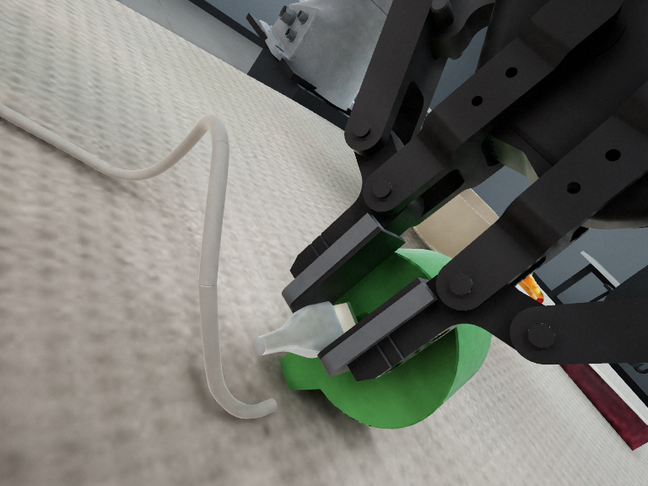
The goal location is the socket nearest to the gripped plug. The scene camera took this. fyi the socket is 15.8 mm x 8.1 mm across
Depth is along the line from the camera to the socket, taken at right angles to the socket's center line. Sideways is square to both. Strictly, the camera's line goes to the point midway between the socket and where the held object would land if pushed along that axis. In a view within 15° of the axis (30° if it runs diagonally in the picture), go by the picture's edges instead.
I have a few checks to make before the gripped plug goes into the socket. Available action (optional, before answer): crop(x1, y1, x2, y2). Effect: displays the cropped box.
crop(220, 230, 430, 440)
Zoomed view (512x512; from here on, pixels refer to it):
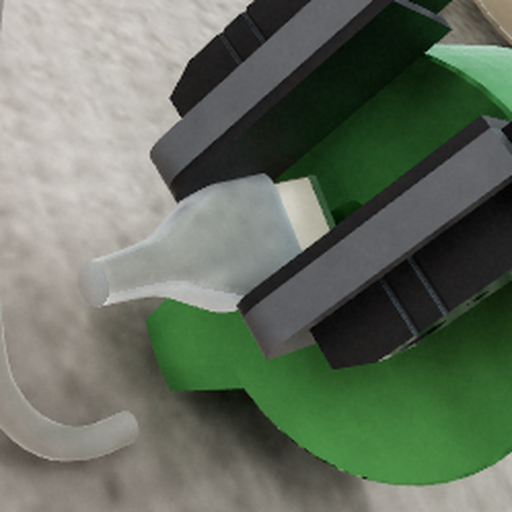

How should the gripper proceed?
Shift the gripped plug 7 mm toward the bottom of the picture and 3 mm toward the viewer. Then push it straight in.

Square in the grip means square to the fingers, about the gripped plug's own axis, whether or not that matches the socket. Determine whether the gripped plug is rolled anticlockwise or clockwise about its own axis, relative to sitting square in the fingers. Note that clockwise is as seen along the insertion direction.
Clockwise

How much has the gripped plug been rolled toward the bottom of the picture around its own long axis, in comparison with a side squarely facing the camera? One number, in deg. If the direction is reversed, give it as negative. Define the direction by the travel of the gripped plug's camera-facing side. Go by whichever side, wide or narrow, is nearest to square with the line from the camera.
-8
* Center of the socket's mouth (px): (361, 260)
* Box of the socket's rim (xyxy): [322, 201, 402, 319]
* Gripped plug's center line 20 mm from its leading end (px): (236, 243)
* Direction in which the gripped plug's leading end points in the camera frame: [0.60, 0.00, 0.80]
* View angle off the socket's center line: 31°
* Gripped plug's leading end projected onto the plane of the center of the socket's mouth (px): (332, 216)
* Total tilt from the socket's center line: 2°
